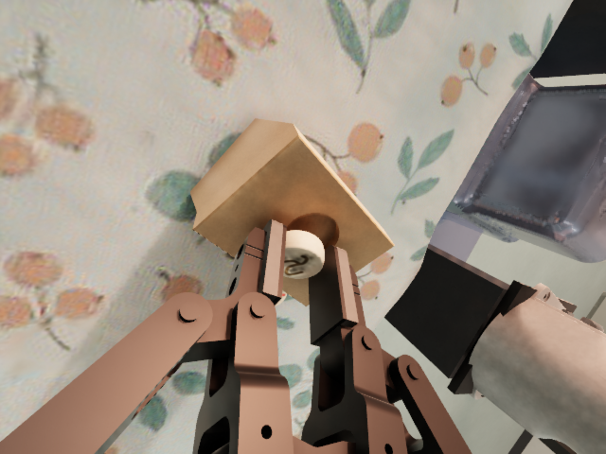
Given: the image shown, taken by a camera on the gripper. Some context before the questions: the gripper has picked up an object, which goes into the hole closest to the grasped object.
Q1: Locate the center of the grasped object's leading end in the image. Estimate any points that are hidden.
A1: [297, 246]

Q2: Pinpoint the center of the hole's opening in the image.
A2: [311, 237]

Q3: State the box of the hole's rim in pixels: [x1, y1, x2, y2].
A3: [282, 212, 339, 259]

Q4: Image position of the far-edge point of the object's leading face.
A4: [303, 261]

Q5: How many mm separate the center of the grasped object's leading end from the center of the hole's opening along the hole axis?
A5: 6 mm

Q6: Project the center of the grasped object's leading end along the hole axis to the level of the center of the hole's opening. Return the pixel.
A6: [295, 238]

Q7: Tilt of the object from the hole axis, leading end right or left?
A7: Right

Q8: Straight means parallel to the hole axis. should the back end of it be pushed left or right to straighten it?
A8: right

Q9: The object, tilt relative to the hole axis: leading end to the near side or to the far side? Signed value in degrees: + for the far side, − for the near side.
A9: -9
